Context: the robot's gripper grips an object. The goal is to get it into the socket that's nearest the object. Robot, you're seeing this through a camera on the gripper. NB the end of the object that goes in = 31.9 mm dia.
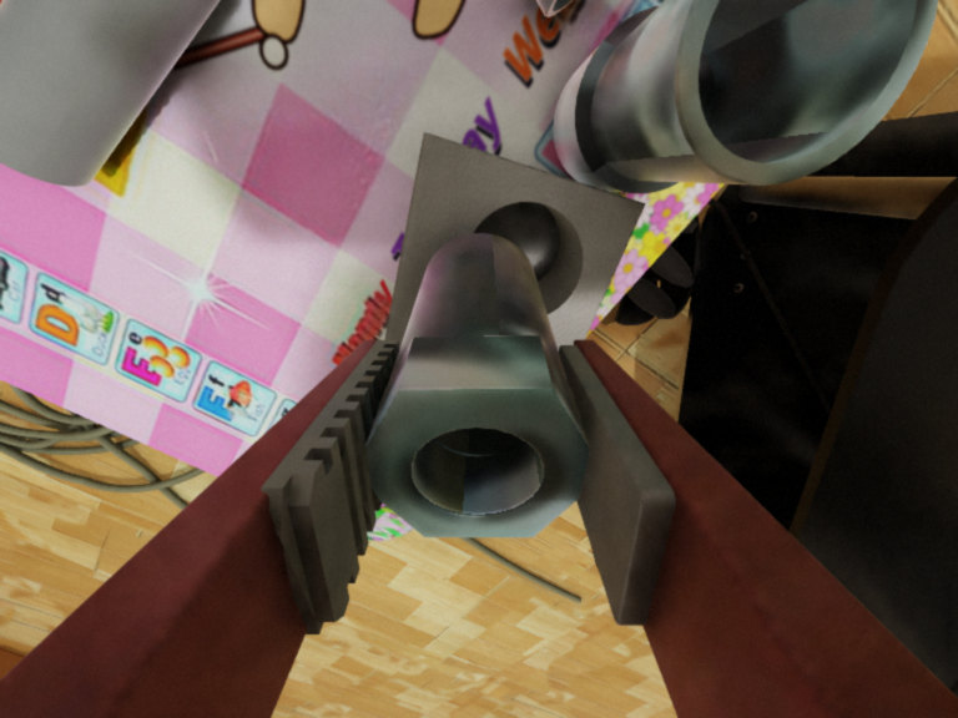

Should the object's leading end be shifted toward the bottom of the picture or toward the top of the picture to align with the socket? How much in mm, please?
Up, 5.4 mm
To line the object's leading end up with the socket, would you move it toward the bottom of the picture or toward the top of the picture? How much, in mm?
Up, 5.4 mm
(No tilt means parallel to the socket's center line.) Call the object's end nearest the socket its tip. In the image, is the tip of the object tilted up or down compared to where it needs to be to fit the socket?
up
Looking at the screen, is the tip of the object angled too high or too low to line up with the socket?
Too high
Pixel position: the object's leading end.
(479, 290)
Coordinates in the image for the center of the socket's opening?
(523, 265)
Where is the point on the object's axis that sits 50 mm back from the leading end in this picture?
(478, 409)
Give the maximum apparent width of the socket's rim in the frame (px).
122 px
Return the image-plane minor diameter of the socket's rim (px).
115 px
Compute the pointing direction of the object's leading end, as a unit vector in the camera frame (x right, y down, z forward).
[0.01, -0.57, 0.82]
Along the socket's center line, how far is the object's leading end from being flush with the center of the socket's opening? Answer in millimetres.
Unclear from nearly end-on: roughly 0 to 12 mm. A look from the side would help.
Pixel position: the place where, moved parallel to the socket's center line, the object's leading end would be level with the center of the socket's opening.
(480, 283)
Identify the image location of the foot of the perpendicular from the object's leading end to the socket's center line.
(526, 271)
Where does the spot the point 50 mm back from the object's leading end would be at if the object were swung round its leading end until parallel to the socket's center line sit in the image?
(477, 373)
